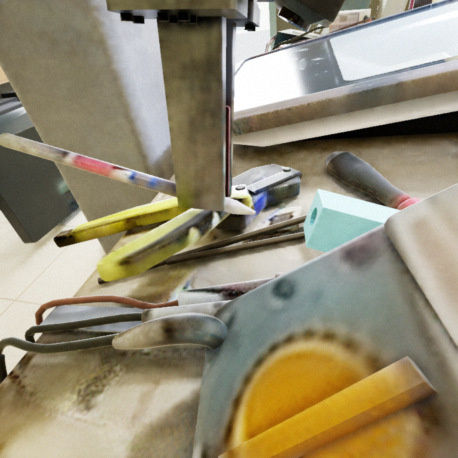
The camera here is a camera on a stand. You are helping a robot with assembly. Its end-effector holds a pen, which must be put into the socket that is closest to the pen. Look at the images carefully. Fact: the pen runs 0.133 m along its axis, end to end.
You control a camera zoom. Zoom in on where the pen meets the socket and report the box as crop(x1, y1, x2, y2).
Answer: crop(220, 150, 340, 270)
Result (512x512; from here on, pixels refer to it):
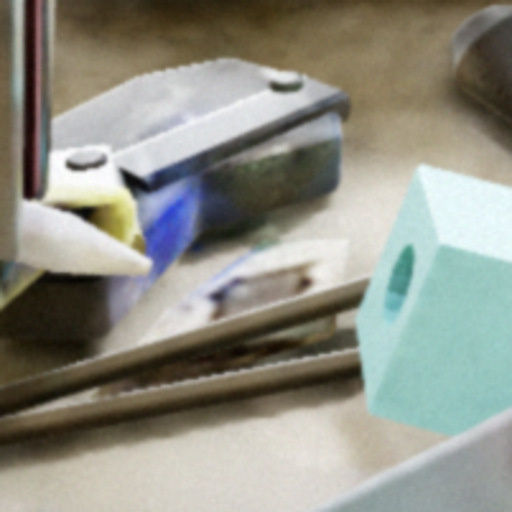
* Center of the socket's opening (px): (398, 284)
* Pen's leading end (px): (150, 268)
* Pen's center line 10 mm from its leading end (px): (68, 244)
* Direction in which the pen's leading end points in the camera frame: [0.96, 0.28, -0.02]
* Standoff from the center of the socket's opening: 26.7 mm
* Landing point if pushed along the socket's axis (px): (373, 328)

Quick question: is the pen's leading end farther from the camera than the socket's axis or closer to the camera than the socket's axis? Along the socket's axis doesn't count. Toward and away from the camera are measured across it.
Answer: Farther

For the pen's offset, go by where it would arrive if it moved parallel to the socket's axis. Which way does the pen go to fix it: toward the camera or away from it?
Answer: Toward the camera, 5.4 mm.

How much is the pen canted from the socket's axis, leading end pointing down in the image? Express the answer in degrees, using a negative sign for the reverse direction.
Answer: 1
